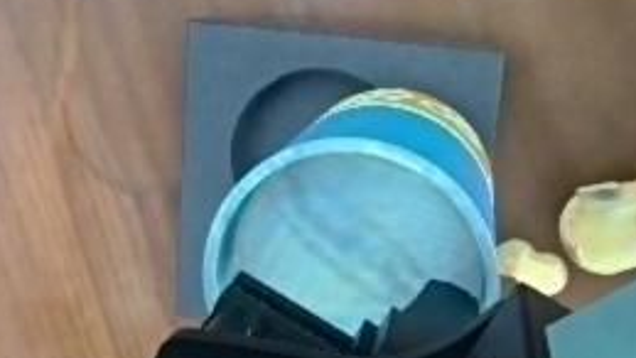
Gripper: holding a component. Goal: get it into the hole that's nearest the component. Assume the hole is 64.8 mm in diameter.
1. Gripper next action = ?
Shift the component 27 mm left and 4 mm up in the image. Then push it straight in.
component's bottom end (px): (392, 186)
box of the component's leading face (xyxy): [295, 88, 492, 280]
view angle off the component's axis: 17 deg
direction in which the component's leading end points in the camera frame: [0.09, -0.16, 0.98]

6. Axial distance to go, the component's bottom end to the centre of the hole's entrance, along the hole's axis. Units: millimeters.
Hard to tell from this far: roughly 0 to 21 mm. A closer look would help.
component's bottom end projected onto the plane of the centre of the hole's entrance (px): (399, 172)
